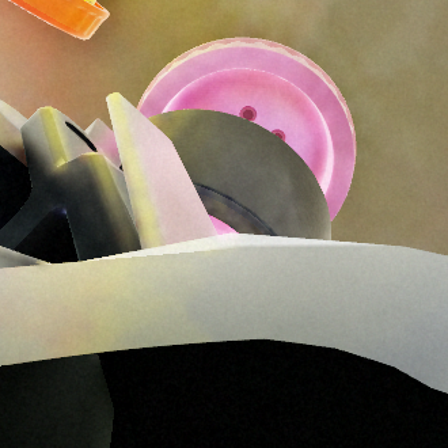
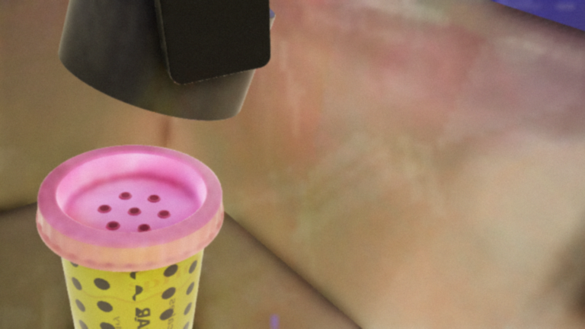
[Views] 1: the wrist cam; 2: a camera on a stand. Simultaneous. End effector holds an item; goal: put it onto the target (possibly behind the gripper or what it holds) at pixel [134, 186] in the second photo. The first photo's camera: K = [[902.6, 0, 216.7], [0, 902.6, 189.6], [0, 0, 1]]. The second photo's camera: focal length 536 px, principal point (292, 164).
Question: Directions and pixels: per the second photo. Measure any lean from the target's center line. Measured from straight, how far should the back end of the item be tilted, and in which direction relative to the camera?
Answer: 3°, toward the camera
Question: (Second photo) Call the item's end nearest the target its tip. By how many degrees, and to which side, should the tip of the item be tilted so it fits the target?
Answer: 15° to the right
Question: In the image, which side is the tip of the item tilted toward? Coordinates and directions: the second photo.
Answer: Left
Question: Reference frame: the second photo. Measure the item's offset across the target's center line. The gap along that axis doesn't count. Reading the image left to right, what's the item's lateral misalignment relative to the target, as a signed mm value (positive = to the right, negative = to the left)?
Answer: +5.3 mm
